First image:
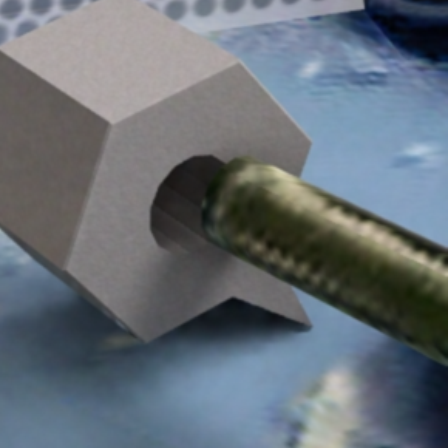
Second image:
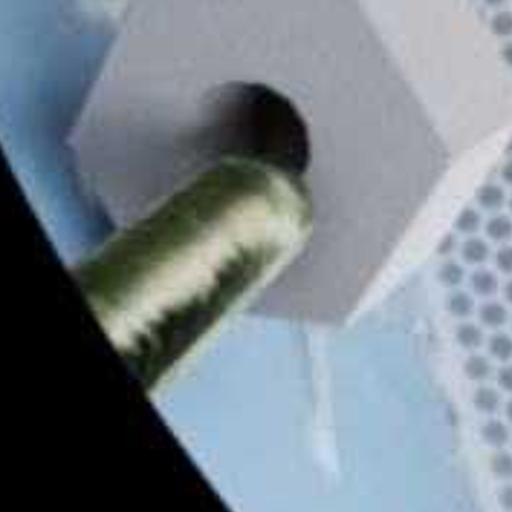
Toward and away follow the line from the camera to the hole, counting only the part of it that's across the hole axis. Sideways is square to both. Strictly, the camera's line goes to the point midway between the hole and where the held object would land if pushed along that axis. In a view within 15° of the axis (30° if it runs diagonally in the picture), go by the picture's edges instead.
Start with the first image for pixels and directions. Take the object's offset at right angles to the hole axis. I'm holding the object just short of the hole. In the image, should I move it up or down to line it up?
down

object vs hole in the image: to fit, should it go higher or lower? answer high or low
low

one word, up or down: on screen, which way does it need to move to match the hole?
down

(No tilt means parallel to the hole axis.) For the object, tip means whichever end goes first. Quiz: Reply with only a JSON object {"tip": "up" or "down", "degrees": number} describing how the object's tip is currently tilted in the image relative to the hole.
{"tip": "down", "degrees": 5}

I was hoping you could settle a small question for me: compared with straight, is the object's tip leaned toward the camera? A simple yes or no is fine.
Yes

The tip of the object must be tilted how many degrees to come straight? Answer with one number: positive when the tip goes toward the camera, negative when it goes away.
-3°

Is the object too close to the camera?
No.

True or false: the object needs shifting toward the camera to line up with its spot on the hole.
True
